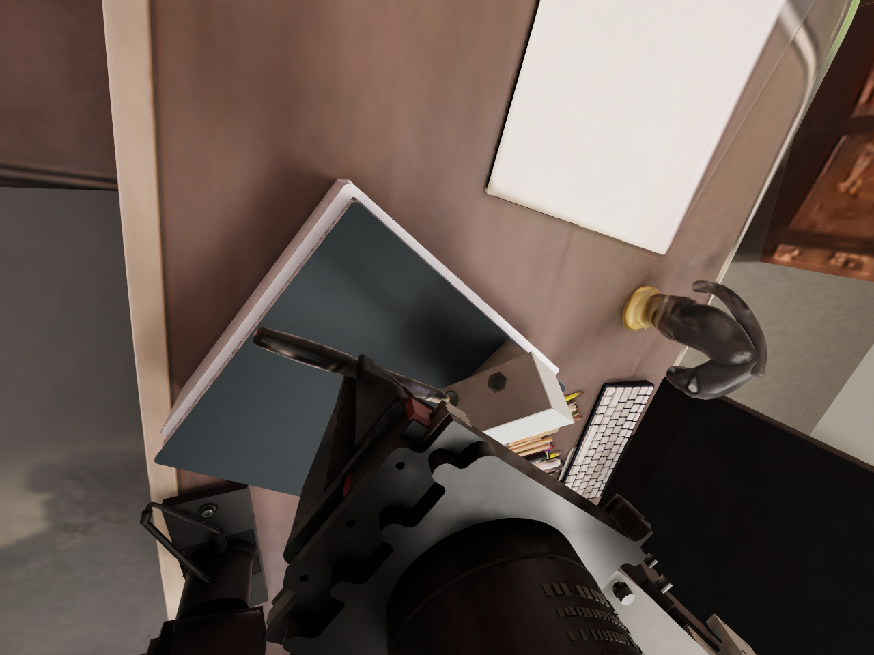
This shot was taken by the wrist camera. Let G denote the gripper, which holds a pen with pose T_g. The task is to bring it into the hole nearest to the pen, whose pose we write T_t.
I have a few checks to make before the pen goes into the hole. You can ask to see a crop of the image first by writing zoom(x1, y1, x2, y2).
zoom(400, 360, 500, 460)
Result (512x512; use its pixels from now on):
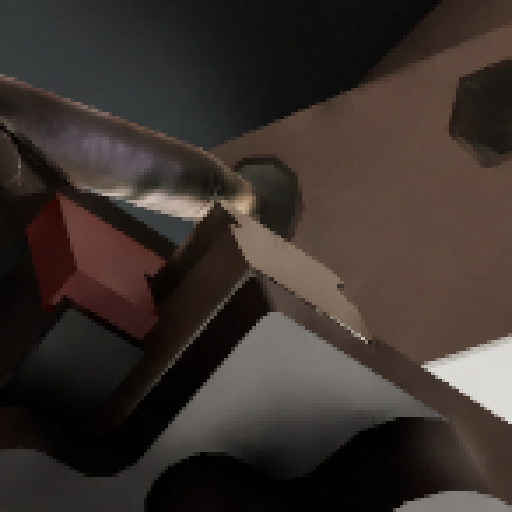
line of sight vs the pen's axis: 33°
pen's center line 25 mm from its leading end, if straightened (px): (156, 167)
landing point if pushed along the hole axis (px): (265, 208)
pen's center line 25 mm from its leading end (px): (157, 171)
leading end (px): (255, 205)
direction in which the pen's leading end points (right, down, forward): [0.55, 0.35, 0.76]
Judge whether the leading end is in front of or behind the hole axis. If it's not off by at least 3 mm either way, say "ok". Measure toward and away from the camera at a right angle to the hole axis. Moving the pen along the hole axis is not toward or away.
ok
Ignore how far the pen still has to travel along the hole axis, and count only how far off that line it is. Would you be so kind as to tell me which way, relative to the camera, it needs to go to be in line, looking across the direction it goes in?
Away from the camera
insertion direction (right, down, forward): [0.55, 0.37, 0.74]
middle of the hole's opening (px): (254, 209)
